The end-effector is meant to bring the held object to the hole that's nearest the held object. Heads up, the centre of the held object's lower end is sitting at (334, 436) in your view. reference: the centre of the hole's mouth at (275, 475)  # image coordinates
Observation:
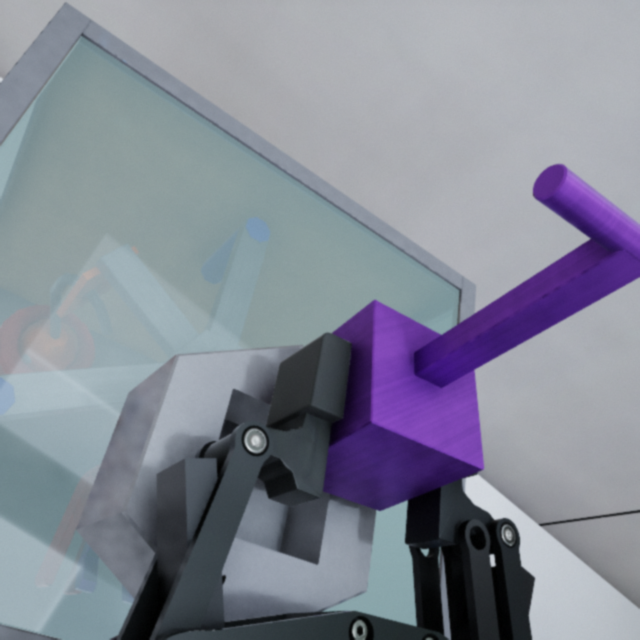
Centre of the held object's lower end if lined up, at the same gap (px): (283, 472)
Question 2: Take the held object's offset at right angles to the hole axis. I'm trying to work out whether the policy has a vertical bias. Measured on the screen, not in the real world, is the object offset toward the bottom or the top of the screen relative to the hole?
Top
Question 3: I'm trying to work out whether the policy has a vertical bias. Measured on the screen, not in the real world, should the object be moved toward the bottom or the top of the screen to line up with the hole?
Bottom
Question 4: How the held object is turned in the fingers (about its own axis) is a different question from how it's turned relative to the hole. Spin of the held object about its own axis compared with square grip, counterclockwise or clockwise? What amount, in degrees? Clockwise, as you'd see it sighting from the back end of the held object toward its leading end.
0°
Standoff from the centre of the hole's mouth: 3.6 mm
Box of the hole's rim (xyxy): [195, 388, 339, 565]
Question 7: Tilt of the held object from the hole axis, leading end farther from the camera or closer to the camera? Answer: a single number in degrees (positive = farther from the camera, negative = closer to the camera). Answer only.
-3
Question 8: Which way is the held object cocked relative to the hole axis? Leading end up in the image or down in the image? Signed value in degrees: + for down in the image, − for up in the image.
7
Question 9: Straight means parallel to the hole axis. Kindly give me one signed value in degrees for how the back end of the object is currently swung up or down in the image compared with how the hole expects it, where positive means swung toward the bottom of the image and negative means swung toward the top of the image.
-7°
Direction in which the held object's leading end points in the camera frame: [-0.57, 0.47, 0.67]
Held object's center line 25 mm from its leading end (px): (400, 398)
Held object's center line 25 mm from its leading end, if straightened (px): (402, 411)
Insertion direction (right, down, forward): [-0.58, 0.36, 0.73]
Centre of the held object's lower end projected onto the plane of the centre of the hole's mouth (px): (326, 439)
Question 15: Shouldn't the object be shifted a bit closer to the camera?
Yes
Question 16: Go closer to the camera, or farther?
Closer.
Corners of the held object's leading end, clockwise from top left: (290, 364), (381, 404), (380, 511), (276, 475)
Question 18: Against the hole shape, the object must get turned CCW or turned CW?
CW
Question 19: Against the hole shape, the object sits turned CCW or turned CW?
CCW
